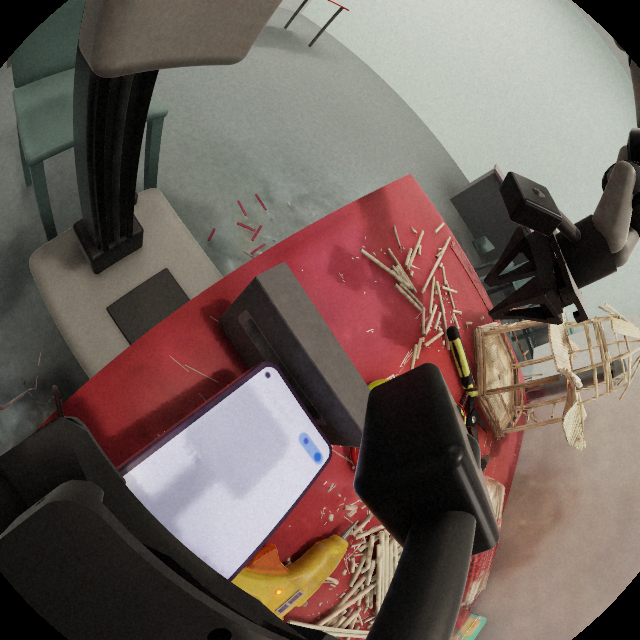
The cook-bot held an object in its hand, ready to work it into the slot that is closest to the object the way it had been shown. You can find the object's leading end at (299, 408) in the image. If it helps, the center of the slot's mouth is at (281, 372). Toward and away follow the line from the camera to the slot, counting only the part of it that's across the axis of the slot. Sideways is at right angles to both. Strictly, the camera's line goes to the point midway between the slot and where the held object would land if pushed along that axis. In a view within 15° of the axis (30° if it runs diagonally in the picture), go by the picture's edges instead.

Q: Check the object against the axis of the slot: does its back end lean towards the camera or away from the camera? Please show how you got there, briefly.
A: If it were straight, the object would be seen about 67° from end-on
It's seen about 55° from end-on
Its back end leans 67 - 55 = 12° towards the camera, so its leading end points away from the camera
Answer: Towards

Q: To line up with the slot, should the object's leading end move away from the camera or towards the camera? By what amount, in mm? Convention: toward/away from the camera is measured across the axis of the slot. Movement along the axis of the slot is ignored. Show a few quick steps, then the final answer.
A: Leading end at (299, 408), slot at (281, 372)
Gap along the axis ≈ 7.5 mm
Pushed straight in, it lands at (307, 400)
Its miss has a component of 0.1 px towards the camera
Scale that way ≈ 0.67 px/mm
Offset = 0.1 / 0.67 = 0.1 mm
Answer: Away, 0.1 mm

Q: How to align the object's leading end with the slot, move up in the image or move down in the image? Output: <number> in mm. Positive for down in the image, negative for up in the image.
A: -24.6

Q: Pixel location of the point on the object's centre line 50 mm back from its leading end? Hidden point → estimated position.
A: (246, 462)

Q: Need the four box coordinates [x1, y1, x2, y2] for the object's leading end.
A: [264, 361, 334, 447]

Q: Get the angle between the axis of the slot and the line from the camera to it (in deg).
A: 65°

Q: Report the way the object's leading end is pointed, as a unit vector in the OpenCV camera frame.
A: [0.51, -0.38, 0.77]

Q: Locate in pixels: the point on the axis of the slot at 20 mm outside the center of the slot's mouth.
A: (258, 391)

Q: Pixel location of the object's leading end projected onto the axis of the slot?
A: (273, 379)
